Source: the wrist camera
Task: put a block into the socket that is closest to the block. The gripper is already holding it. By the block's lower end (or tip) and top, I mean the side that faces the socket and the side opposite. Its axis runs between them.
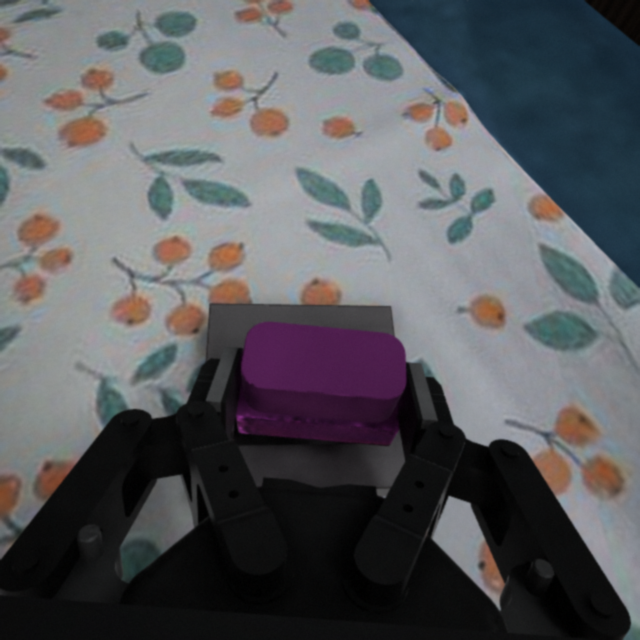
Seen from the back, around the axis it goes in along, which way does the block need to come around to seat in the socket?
Counterclockwise

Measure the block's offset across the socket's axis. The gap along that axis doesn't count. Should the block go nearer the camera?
No

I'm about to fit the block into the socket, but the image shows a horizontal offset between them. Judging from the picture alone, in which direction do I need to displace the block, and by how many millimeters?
Left, 4.3 mm.

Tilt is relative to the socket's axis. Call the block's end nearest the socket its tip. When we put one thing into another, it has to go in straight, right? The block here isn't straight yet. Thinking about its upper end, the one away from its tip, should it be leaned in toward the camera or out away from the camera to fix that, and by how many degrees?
In toward the camera, 5 degrees.

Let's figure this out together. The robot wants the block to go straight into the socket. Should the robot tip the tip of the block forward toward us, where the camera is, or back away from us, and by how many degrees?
Back away from us, 5 degrees.

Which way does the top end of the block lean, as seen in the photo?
Left

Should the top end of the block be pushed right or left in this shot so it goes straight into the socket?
Right.

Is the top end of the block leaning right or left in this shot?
Left.
